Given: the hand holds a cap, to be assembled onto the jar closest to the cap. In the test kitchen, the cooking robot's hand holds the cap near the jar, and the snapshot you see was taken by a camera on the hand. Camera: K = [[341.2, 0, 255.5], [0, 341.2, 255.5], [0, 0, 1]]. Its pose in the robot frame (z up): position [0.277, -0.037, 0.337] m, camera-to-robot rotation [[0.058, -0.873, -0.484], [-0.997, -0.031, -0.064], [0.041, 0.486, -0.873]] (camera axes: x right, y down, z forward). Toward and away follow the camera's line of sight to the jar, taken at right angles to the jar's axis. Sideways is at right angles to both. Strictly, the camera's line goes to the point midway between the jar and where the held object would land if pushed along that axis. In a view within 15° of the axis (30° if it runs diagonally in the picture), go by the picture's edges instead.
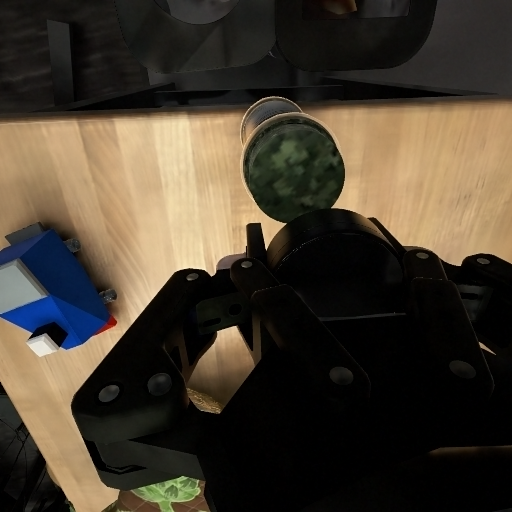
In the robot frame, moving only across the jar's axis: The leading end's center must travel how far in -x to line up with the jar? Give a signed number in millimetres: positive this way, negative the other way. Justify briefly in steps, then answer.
Move right ≈ 4.4 mm, along [0.50, -0.87, 0.00]
Move away from the camera ≈ -28.1 mm, along [-0.87, -0.50, 0.00]
x: 4.4 × 0.5 + -28.1 × -0.87 = 26.6 mm
Answer: -26.6

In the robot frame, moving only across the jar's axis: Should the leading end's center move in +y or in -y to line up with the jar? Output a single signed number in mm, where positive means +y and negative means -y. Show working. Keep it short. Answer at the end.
Move right ≈ 4.4 mm, along [0.50, -0.87, 0.00]
Move away from the camera ≈ -28.1 mm, along [-0.87, -0.50, 0.00]
y: 4.4 × -0.87 + -28.1 × -0.5 = 10.2 mm
Answer: 10.2

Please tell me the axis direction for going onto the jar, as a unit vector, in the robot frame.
[0.00, 0.00, -1.00]

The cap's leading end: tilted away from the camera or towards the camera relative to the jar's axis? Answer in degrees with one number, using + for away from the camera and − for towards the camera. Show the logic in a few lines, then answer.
Leading end at (324, 266)
10 mm back along its center line: (330, 279)
If it were straight, that would be at (330, 279)
The difference has a component of 0.1 px towards the camera
At about 2.17 px/mm, that's 0.1 / 2.17 = 0.0 mm
Its tail end leans asin(0.0 / 10) = 0° that way
Answer: 0

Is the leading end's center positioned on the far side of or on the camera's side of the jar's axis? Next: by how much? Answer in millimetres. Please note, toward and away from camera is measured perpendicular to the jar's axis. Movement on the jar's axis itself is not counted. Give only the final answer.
28.1 mm to the far side

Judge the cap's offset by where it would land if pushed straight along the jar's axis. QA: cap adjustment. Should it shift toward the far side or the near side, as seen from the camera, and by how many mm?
Near side, 28.1 mm

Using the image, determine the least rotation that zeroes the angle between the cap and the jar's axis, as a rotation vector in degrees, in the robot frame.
[0, 0, 0]
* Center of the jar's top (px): (297, 180)
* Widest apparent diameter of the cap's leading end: 126 px
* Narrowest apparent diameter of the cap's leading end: 104 px
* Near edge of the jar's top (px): (277, 135)
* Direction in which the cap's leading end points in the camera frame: [-0.04, -0.49, 0.87]
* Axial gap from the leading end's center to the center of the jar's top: 27.3 mm
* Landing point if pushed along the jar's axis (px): (312, 236)
